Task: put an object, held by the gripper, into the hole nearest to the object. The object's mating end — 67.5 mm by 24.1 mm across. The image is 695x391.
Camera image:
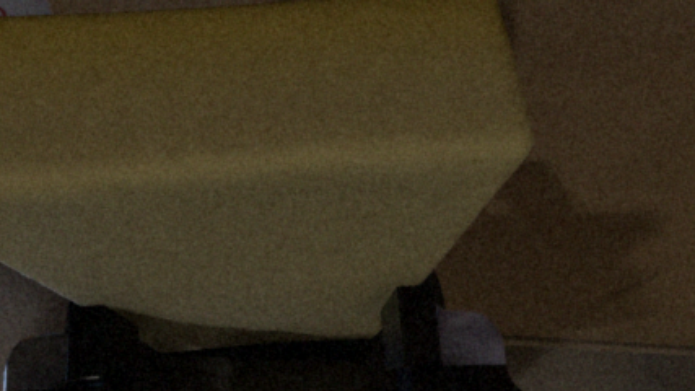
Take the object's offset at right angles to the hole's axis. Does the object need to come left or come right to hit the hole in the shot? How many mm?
Left, 3.0 mm
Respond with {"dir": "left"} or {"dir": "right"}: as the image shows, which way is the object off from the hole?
{"dir": "right"}
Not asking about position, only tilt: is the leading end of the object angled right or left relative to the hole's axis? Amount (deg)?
Right, 1 degree
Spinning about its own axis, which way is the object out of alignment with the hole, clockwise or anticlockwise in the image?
It's out anticlockwise.
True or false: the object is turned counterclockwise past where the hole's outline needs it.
True
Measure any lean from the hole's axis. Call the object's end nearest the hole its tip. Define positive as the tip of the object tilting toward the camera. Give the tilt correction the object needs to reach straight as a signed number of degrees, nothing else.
5
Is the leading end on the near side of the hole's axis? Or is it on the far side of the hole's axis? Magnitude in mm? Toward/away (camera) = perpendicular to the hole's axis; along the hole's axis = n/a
Far side, 0.3 mm
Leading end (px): [264, 309]
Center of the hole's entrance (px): [256, 313]
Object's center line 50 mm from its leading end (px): [249, 258]
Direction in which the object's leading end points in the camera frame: [0.01, 0.36, 0.93]
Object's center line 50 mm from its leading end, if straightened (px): [251, 241]
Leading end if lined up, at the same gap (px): [255, 312]
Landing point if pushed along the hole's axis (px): [265, 310]
